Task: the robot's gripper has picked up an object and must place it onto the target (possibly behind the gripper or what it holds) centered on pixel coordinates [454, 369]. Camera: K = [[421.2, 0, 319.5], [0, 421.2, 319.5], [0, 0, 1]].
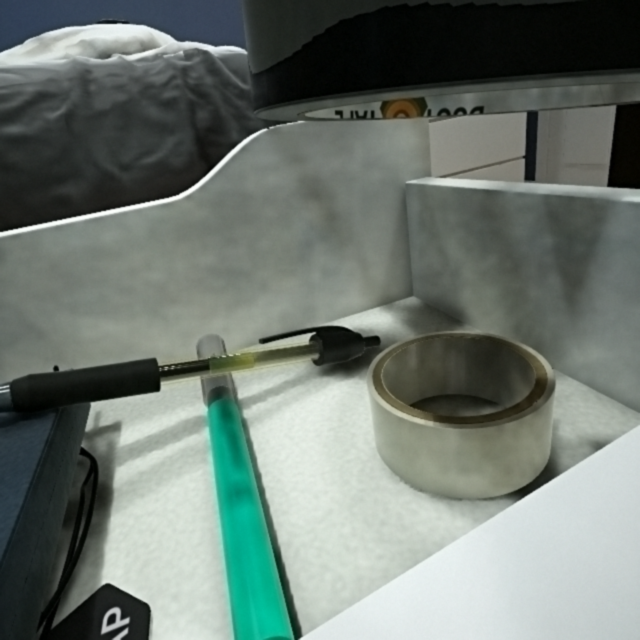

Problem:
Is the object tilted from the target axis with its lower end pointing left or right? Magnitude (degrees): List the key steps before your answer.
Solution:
Lower end at [484, 111]
10 mm back along its center line: [489, 55]
If it were straight, that would be at [484, 56]
The difference has a component of 5.5 px right
At about 5.43 px/mm, that's 5.5 / 5.43 = 1.0 mm
Its rear end leans asin(1.0 / 10) = 6° that way, so its lower end points left
So: left, 6°
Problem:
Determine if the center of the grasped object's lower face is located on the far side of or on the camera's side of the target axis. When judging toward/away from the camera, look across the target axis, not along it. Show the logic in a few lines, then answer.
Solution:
Lower end at [484, 111], target at [454, 369]
Gap along the axis ≈ 62.6 mm
Pushed straight on, it lands at [484, 363]
Its miss has a component of 6.9 px away from the camera
Scale that way ≈ 1.97 px/mm
Offset = 6.9 / 1.97 = 3.5 mm
So: far side
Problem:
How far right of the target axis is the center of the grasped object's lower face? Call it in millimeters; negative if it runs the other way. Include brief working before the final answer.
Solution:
Lower end at [484, 111], target at [454, 369]
Gap along the axis ≈ 62.6 mm
Pushed straight on, it lands at [484, 363]
Its miss has a component of 30.9 px right
Scale that way ≈ 3.89 px/mm
Offset = 30.9 / 3.89 = 7.9 mm
So: 7.9
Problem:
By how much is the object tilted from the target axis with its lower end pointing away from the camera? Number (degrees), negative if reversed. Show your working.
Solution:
If it were straight, the object would be seen about 89° from end-on
It's seen about 91° from end-on
Its rear end leans 91 - 89 = 2° away from the camera, so its lower end points towards the camera
So: -2
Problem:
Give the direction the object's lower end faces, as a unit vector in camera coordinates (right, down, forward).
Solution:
[0.05, 0.91, 0.41]
